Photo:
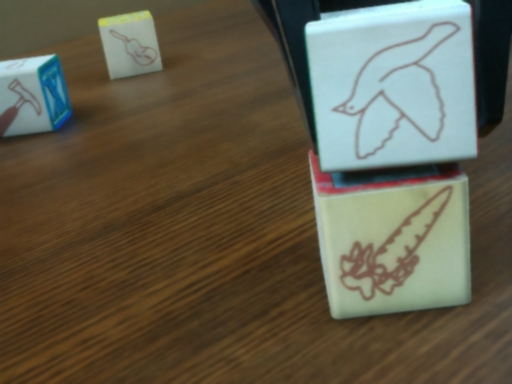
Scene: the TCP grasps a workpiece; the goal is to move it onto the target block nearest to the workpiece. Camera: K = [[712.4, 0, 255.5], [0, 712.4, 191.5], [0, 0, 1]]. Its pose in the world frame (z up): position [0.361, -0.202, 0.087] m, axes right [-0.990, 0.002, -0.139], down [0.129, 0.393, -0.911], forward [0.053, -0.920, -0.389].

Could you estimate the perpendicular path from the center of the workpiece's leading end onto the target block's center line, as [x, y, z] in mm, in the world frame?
[3.2, 0.1, 0.0]

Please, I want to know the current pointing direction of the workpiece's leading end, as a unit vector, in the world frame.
[0.00, 0.10, -0.99]

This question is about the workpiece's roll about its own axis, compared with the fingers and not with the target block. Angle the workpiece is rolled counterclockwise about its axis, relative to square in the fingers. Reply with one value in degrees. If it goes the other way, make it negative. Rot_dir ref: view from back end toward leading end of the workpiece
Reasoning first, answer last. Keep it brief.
Across its leading end, its midline runs from [324, 156] to [469, 143]
Square in the fingers, that would run from [324, 159] to [467, 141]
So it's rolled about 7° clockwise
Final answer: -7

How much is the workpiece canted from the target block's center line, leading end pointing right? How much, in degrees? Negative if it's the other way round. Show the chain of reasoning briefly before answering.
Leading end at [395, 150]
20 mm back along its center line: [388, 56]
If it were straight, that would be at [389, 58]
The difference has a component of 1.1 px left
At about 4.98 px/mm, that's 1.1 / 4.98 = 0.2 mm
Its back end leans asin(0.2 / 20) = 1° that way, so its leading end points right
Final answer: 1

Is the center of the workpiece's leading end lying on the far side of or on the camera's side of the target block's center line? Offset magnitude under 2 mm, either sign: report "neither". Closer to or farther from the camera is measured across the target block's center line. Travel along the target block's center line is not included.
neither

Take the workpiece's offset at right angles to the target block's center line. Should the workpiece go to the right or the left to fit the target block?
It should go to the left.

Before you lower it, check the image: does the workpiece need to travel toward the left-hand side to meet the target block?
Yes

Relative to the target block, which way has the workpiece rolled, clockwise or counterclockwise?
clockwise

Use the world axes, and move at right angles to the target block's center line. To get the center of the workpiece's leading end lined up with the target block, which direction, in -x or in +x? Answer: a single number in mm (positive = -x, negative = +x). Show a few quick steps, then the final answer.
Move right ≈ -3.2 mm, along [-0.99, 0.15, 0.00]
Move away from the camera ≈ -0.5 mm, along [-0.15, -0.99, 0.00]
x: -3.2 × -0.99 + -0.5 × -0.15 = 3.2 mm
Final answer: -3.2

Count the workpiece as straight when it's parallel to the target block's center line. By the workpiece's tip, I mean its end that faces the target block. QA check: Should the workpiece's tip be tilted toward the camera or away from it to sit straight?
The tip should be tilted 6° away from the camera.

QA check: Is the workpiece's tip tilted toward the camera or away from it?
The tip is tilted 6° toward the camera.

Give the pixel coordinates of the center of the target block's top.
[381, 161]

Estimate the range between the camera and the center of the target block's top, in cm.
15.6 cm

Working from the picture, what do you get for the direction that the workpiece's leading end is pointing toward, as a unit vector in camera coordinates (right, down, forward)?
[0.13, 0.95, 0.29]

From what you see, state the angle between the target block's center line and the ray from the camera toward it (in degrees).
68°

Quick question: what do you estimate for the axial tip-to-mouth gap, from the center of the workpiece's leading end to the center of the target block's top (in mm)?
2.1 mm

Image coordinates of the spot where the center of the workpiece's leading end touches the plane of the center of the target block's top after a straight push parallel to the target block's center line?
[396, 159]
